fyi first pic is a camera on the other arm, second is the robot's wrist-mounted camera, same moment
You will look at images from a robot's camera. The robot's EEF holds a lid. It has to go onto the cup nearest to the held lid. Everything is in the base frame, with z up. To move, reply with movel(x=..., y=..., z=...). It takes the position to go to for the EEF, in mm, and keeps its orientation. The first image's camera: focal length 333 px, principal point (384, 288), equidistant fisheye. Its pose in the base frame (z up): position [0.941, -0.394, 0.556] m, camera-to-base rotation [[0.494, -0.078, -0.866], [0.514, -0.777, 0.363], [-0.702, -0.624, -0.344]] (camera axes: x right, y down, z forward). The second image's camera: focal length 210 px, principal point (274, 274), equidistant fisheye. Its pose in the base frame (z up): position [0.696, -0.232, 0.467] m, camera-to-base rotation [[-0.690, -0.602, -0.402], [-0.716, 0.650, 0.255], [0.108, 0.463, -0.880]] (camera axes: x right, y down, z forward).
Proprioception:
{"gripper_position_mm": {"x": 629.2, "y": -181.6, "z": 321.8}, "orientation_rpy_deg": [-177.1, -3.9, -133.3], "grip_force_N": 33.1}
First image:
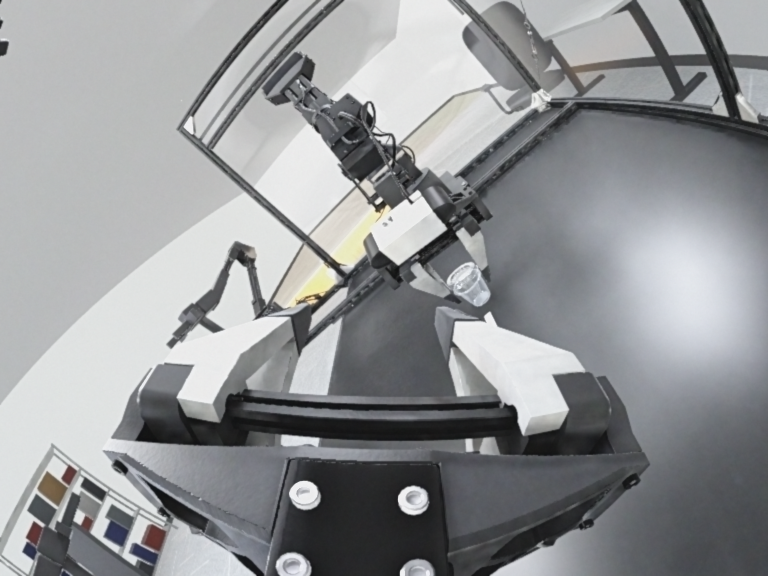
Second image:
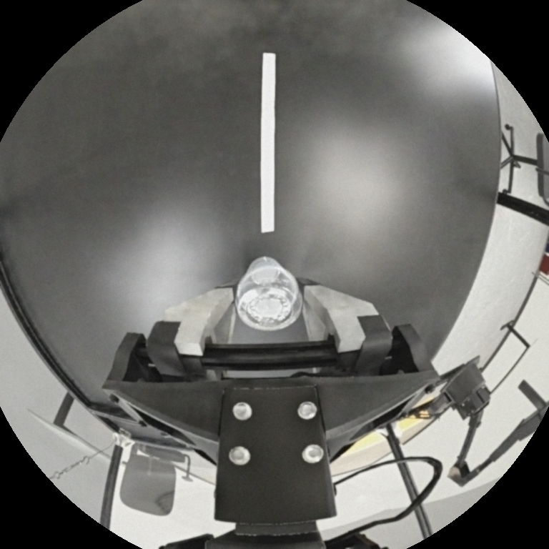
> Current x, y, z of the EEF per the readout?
{"x": 629.2, "y": -181.6, "z": 321.8}
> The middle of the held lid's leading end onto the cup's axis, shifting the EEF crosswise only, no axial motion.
movel(x=632.9, y=-184.7, z=321.8)
